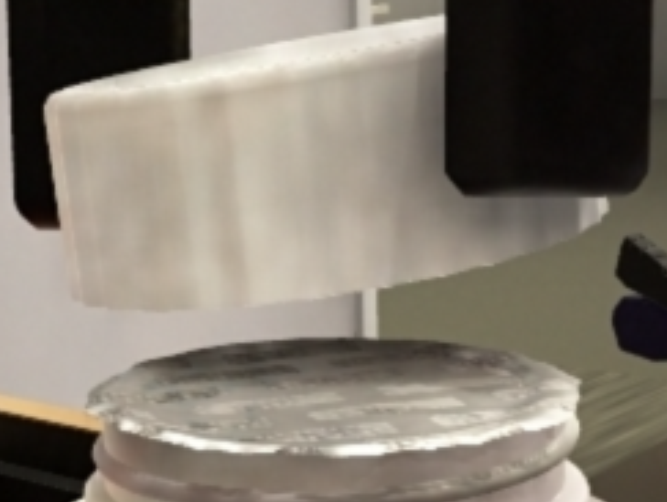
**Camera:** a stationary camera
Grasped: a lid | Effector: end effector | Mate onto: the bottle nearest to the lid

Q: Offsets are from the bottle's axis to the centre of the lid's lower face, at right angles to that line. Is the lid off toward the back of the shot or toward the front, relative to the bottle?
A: Toward the back
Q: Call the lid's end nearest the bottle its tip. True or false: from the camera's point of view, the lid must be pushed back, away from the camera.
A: False
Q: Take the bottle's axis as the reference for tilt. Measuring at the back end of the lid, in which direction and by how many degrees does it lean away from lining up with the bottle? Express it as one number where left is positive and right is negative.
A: +7°
